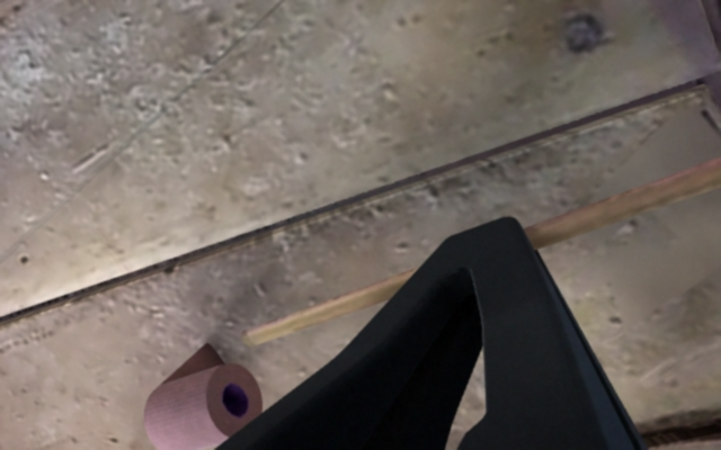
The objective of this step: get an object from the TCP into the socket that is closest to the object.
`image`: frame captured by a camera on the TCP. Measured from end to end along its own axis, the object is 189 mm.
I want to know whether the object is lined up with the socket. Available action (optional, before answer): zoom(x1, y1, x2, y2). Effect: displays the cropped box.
zoom(170, 230, 380, 440)
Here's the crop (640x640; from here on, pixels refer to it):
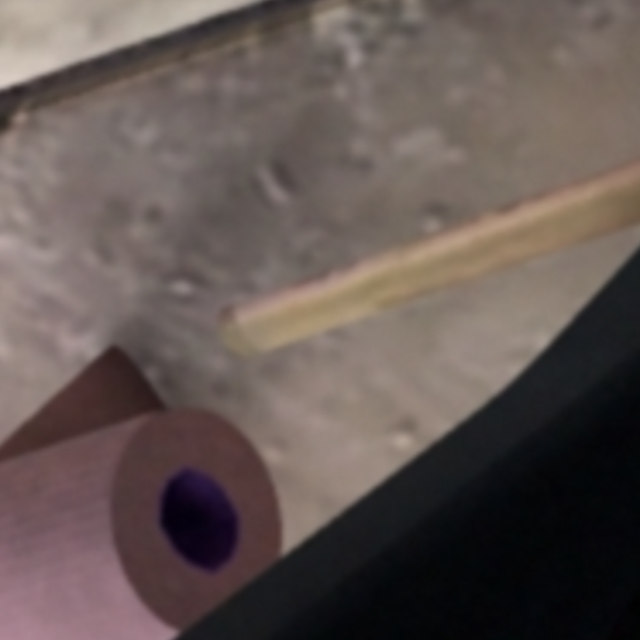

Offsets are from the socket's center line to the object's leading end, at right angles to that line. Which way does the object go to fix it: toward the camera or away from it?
Toward the camera, 8 mm.

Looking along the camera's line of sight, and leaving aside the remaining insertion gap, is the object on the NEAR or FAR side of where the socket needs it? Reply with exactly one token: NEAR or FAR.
FAR

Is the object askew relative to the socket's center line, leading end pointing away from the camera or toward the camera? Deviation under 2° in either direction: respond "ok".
ok
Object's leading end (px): (237, 331)
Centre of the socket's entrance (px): (199, 520)
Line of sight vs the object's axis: 46°
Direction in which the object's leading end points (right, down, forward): [-0.78, 0.33, 0.53]
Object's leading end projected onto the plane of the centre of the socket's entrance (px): (227, 335)
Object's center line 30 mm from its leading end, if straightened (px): (549, 222)
